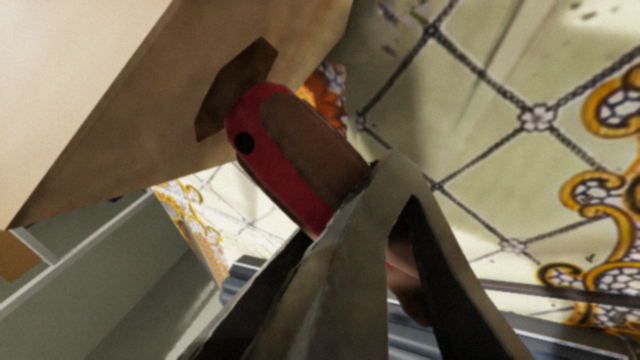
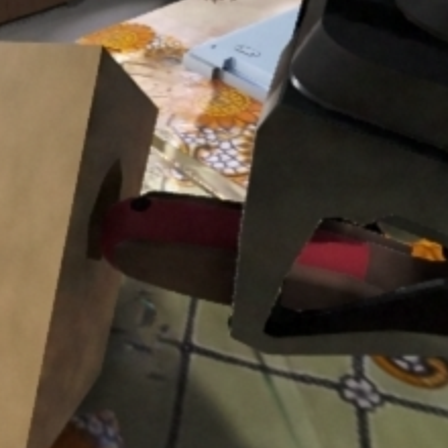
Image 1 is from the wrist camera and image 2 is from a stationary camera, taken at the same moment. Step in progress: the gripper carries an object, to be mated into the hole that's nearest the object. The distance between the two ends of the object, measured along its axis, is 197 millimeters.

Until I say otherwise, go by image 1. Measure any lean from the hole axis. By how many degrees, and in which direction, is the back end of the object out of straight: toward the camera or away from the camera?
2°, toward the camera

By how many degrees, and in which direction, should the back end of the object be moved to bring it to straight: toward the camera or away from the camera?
2°, away from the camera

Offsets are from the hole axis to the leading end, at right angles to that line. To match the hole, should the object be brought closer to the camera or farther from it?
Closer

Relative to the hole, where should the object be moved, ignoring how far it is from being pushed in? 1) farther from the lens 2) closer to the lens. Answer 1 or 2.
2

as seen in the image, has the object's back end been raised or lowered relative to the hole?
it's been lowered.
